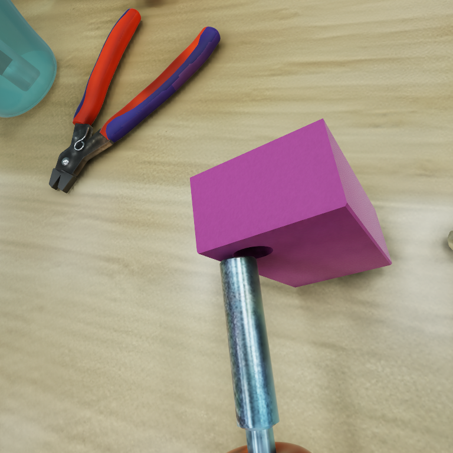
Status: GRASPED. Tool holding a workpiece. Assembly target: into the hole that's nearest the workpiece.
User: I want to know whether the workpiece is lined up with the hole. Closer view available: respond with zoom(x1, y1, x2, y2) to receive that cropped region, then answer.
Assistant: zoom(170, 240, 340, 410)
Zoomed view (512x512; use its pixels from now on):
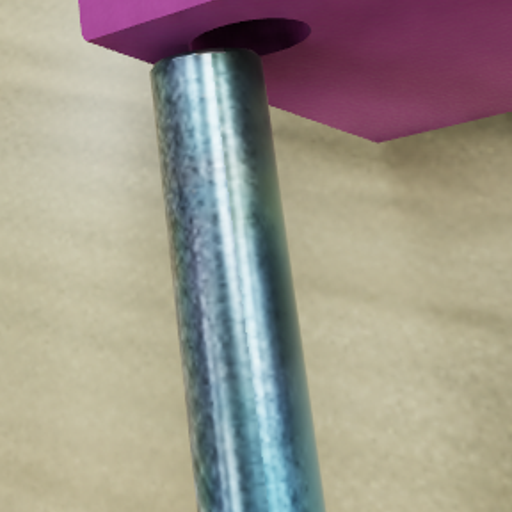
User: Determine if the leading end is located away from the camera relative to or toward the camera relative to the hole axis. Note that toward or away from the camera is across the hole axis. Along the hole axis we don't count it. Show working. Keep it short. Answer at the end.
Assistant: Leading end at [205, 60], hole at [249, 39]
Gap along the axis ≈ 0.9 mm
Pushed straight in, it lands at [203, 51]
Its miss has a component of 4.7 px away from the camera
Scale that way ≈ 3.27 px/mm
Offset = 4.7 / 3.27 = 1.4 mm
Answer: away
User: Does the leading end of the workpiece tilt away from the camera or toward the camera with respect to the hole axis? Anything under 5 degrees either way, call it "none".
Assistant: none
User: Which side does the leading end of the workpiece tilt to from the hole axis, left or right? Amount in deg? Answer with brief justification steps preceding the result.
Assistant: Leading end at [205, 60]
30 mm back along its center line: [249, 414]
If it were straight, that would be at [255, 415]
The difference has a component of 6.8 px left
At about 12.25 px/mm, that's 6.8 / 12.25 = 0.6 mm
Its back end leans asin(0.6 / 30) = 1° that way, so its leading end points right
Answer: right, 1 degree
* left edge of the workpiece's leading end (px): [149, 67]
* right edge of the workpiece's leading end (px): [261, 53]
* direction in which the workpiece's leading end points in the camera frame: [-0.11, -0.94, 0.31]
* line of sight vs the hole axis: 73 degrees
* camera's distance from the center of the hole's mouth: 9.6 cm
